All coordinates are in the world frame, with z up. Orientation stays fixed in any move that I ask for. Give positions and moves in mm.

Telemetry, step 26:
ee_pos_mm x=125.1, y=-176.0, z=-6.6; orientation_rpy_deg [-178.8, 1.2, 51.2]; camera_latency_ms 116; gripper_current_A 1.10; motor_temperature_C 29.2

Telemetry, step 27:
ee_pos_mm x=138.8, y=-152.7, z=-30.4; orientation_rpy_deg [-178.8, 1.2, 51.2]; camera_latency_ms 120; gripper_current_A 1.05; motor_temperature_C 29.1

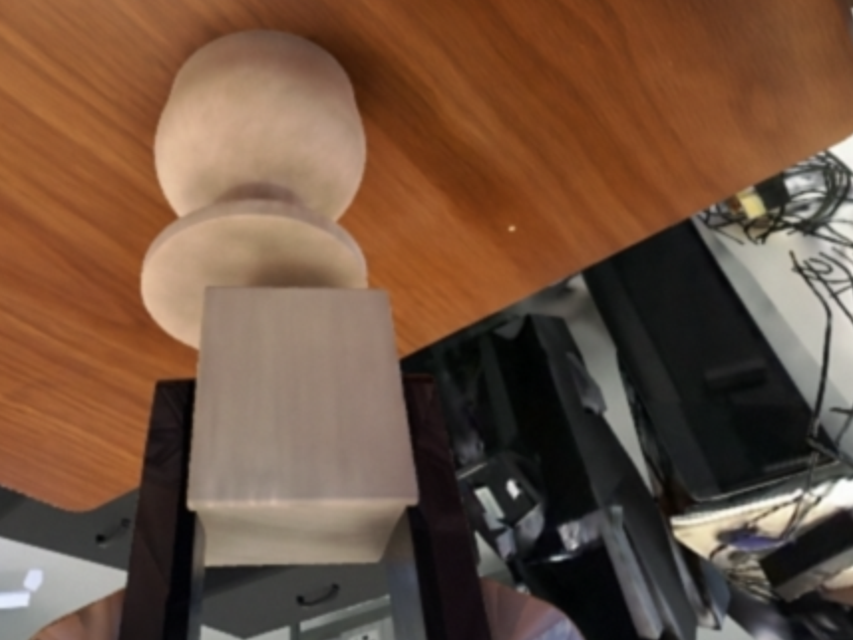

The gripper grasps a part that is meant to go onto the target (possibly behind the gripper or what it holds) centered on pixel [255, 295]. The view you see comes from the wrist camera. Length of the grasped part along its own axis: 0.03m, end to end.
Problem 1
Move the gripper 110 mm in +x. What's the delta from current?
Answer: x=110.0, y=0.0, z=0.0
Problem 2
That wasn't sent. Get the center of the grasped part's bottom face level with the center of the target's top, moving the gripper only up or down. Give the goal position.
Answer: x=138.8, y=-152.7, z=-39.8
